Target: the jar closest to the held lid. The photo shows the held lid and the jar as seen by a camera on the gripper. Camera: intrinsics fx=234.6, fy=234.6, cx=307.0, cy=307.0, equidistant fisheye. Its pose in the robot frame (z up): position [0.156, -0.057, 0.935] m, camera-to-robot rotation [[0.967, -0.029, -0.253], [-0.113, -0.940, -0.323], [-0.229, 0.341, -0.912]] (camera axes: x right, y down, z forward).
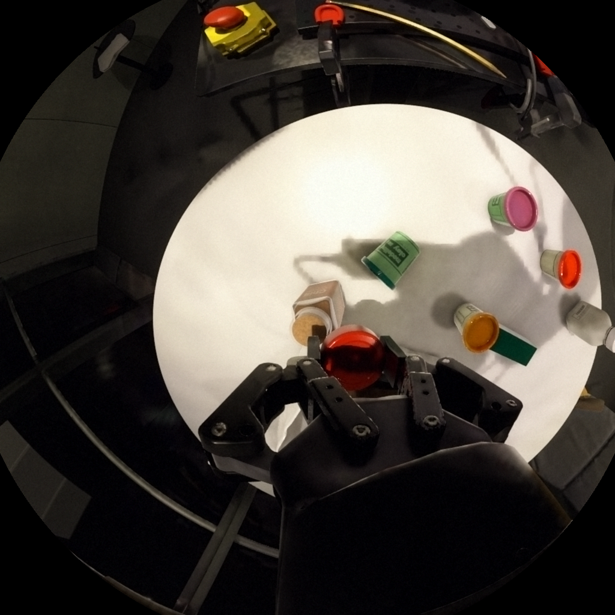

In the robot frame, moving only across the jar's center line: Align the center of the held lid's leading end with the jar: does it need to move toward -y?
Yes
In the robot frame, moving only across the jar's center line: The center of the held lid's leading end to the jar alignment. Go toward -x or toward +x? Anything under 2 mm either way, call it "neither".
-x
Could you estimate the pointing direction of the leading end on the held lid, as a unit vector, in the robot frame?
[-0.24, -0.12, -0.96]
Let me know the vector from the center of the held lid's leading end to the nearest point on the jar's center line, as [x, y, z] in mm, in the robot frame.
[-40.9, -3.7, 0.0]
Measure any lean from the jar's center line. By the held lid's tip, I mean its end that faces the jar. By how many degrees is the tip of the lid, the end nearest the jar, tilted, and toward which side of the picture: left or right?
11° to the left
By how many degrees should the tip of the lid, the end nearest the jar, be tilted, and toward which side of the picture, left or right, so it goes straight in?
11° to the right
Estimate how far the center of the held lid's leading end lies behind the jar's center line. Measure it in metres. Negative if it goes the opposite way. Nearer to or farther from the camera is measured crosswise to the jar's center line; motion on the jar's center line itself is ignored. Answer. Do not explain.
-0.018
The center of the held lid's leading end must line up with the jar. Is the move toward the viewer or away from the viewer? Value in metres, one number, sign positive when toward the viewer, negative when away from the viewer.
-0.018
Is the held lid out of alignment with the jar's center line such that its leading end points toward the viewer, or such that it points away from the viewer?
Away
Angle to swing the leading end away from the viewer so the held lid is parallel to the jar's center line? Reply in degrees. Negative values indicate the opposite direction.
-12
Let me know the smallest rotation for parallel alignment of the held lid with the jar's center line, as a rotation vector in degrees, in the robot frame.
[7, -14, 0]
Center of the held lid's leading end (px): x=350, y=354
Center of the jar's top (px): x=309, y=331
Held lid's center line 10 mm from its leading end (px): x=353, y=360
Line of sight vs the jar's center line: 29°
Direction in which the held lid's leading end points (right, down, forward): [0.00, -0.21, 0.98]
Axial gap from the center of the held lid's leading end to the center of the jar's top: 0.045 m
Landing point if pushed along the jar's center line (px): x=354, y=327
